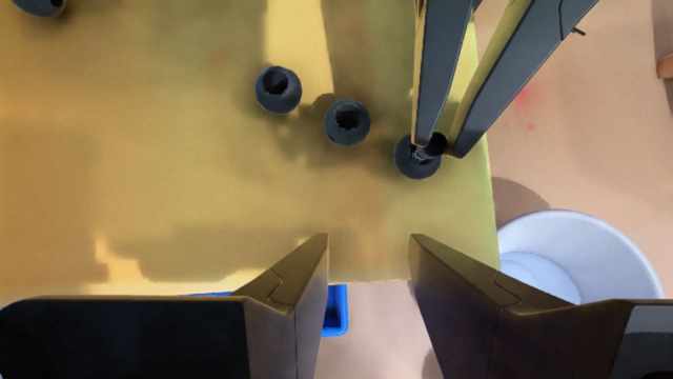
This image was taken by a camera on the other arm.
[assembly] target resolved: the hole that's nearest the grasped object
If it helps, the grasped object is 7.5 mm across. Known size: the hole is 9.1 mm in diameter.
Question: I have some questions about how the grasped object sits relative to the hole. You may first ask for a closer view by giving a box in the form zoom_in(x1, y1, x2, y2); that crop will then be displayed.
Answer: zoom_in(370, 100, 480, 210)
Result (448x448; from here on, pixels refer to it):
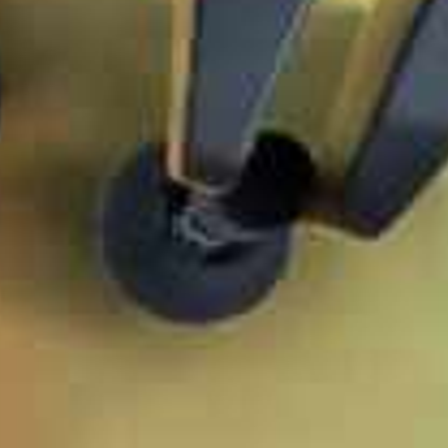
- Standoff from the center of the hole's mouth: 5 mm
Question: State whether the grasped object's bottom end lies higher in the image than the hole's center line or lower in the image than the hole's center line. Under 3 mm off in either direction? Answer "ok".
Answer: ok
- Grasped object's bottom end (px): (237, 194)
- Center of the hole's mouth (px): (216, 211)
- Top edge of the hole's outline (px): (214, 159)
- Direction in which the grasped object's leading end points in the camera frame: [0.11, -0.05, 0.99]
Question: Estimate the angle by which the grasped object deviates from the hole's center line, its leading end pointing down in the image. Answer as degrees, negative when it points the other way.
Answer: -8
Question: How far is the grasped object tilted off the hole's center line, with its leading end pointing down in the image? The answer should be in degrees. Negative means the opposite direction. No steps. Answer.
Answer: -8
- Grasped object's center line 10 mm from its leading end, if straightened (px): (276, 165)
